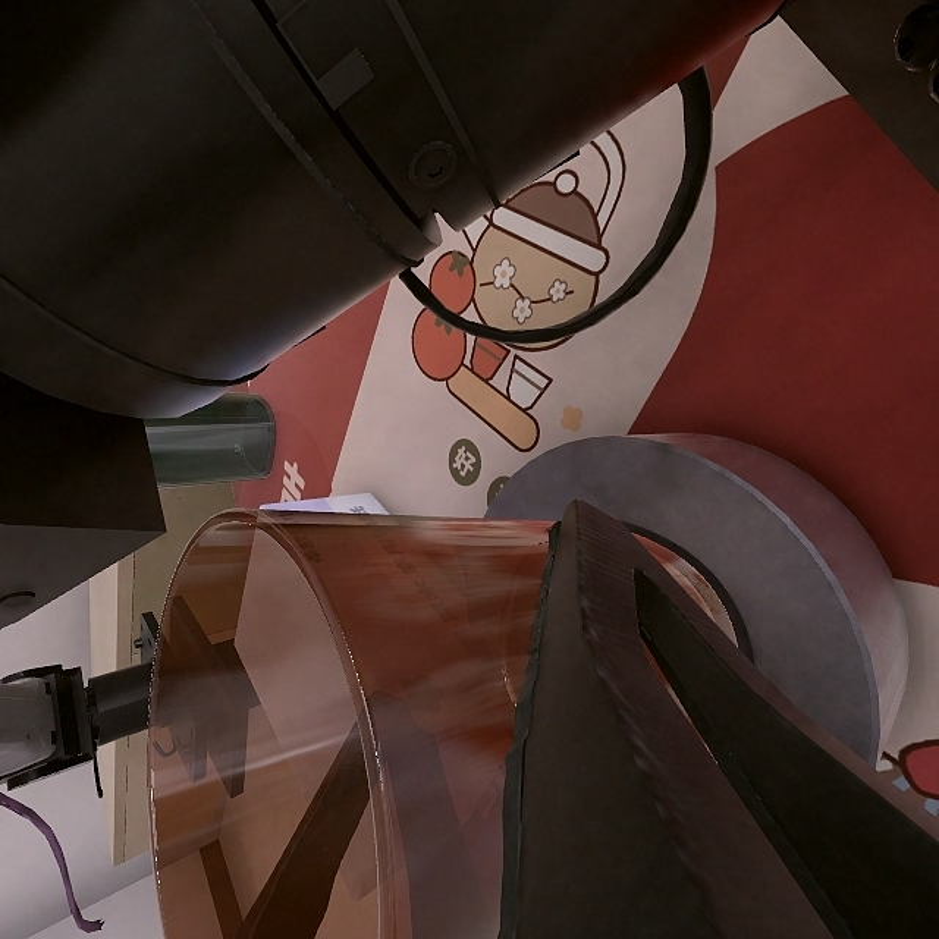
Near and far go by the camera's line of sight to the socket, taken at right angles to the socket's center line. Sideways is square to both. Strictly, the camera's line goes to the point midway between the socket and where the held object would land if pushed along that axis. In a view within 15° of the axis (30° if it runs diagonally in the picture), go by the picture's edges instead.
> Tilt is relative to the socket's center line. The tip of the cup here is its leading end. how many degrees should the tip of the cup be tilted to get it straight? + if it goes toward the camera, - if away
+6°
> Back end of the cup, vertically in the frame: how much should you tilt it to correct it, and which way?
5°, down
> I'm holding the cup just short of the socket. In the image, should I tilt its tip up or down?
Up
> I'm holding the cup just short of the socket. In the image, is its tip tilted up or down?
Down
